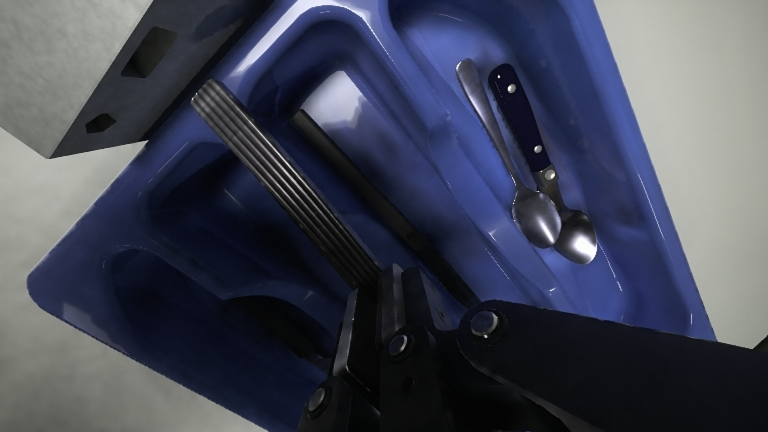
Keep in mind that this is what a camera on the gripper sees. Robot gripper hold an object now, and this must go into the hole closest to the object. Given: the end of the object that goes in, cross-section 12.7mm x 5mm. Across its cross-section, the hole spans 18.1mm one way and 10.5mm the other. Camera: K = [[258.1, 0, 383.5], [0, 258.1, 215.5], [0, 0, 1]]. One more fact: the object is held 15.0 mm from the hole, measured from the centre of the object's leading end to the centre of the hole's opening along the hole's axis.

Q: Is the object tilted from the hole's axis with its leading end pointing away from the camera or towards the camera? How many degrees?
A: away, 7.3°
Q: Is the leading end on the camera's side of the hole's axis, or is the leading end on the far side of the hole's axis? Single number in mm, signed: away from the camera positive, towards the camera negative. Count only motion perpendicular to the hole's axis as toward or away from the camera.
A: 0
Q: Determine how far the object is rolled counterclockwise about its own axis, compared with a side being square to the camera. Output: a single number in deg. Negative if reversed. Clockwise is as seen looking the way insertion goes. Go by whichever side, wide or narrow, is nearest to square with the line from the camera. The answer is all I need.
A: 24.6
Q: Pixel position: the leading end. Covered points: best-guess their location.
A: (204, 90)
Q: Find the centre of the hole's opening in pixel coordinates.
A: (150, 54)
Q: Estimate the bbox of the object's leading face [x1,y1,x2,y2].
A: [188, 76, 219, 104]
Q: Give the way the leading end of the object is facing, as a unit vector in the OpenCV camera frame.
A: [-0.62, -0.76, -0.20]
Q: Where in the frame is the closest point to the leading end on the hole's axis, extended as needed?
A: (196, 97)
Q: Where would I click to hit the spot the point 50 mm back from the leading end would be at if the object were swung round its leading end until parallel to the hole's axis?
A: (322, 203)
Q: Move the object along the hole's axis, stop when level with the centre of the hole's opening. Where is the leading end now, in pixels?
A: (158, 47)
